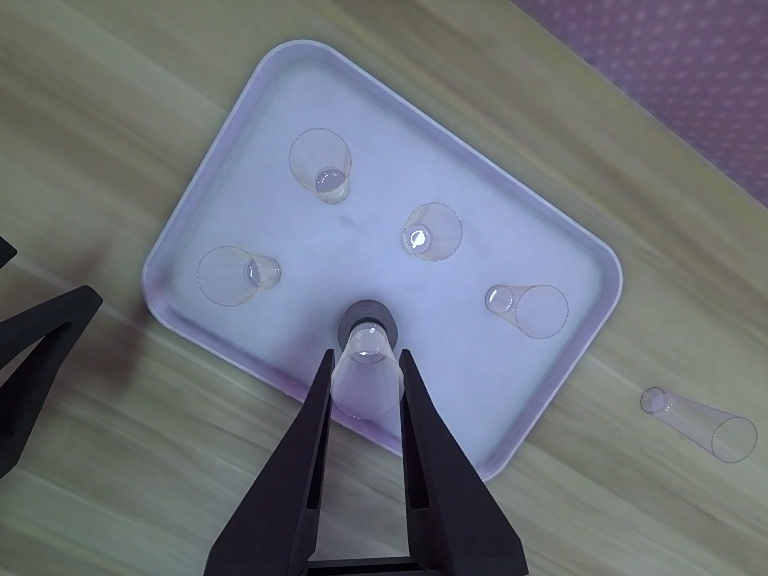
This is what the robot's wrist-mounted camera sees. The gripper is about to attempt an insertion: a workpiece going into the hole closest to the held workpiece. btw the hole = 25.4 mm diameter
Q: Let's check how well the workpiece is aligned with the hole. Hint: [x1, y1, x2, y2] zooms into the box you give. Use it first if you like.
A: [300, 300, 430, 430]
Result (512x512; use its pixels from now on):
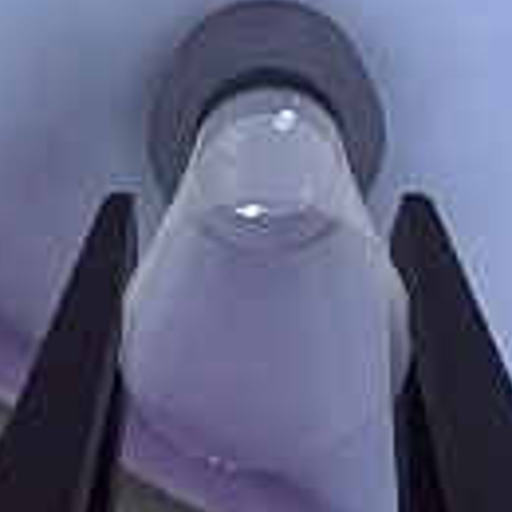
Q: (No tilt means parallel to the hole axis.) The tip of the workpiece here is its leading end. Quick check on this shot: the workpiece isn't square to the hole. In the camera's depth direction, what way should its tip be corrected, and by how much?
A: Away from the camera, 5°
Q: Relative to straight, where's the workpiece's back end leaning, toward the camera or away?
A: It's leaning away from the camera.
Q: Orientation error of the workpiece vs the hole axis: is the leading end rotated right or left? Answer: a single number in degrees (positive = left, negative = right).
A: -1
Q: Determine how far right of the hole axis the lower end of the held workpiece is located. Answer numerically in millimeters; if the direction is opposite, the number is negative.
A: 0
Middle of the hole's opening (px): [267, 139]
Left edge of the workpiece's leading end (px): [195, 157]
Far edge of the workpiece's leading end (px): [270, 224]
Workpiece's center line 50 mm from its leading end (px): [264, 317]
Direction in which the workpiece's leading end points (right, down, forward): [-0.04, -0.19, 0.98]
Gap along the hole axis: 11 mm
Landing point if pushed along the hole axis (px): [269, 137]
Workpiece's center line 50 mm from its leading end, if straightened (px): [271, 279]
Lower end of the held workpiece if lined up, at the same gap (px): [268, 157]
